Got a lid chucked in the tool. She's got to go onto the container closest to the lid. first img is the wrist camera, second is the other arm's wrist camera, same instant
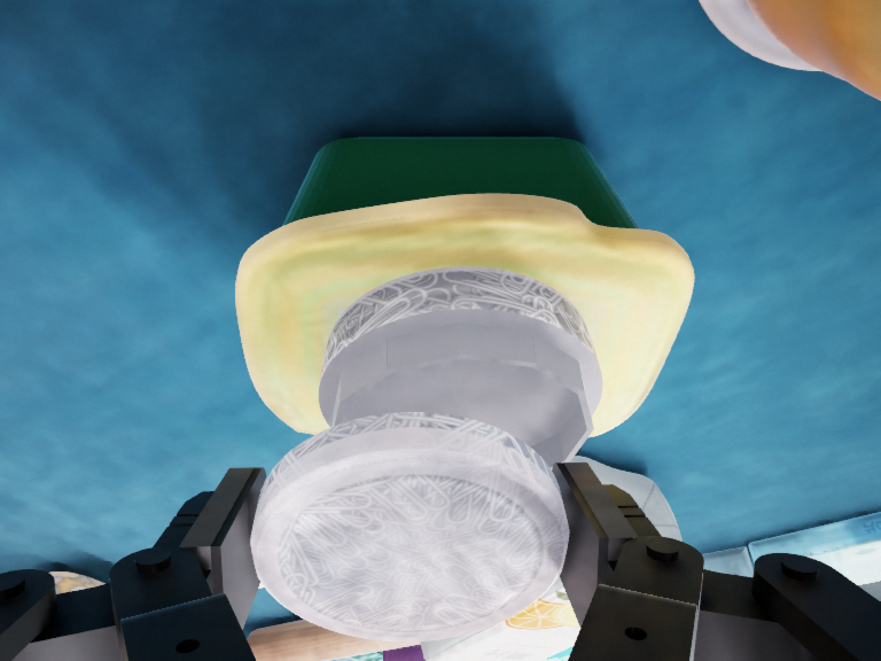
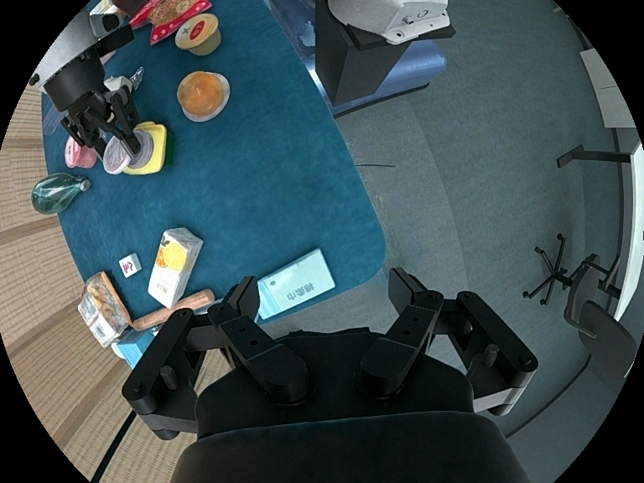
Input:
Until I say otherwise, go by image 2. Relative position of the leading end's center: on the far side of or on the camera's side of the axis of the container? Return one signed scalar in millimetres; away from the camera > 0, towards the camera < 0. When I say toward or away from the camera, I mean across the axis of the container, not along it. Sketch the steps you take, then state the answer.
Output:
Image 2: leading end at (119, 153), container at (131, 148)
Image 1: leading end at (411, 520), container at (462, 435)
Let g be the gap along the axis, d the offset away from image 2's camera, and s the offset downward in image 2
s ≈ 9.0 mm
In image 2 it looks 18.0 mm out along the axis: 0.72 g + 0.7 d - 0.01 s = 18.0
In image 1 it looks -11.6 mm across the axis (right is positive): -0.97 d - 0.26 s = -11.6
Solving: g = 15.8 mm, d = 9.5 mm
So: 9.5
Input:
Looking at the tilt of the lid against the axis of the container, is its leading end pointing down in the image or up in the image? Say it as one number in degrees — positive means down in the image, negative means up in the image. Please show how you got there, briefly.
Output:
Leading end at (119, 153)
10 mm back along its center line: (115, 151)
If it were straight, that would be at (115, 153)
The difference has a component of 1.5 px up in the image
At about 0.7 px/mm, that's 1.5 / 0.7 = 2.1 mm
Its rear end leans asin(2.1 / 10) = 12° that way, so its leading end points down in the image
So: 12
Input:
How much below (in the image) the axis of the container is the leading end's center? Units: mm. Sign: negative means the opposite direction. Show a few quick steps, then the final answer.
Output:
Leading end at (119, 153), container at (131, 148)
Gap along the axis ≈ 16.0 mm
Pushed straight on, it lands at (126, 154)
Its miss has a component of 6.0 px down in the image
Scale that way ≈ 0.67 px/mm
Offset = 6.0 / 0.67 = 9.0 mm
So: 9.0
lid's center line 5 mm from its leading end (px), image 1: (411, 541)
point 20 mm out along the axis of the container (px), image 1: (467, 523)
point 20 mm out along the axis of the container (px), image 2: (123, 147)
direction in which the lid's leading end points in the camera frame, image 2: [-0.05, -0.04, 1.00]
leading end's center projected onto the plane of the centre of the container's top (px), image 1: (411, 452)
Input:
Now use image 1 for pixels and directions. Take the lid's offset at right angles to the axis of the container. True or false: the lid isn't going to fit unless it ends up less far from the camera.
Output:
True
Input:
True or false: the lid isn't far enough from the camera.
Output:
False
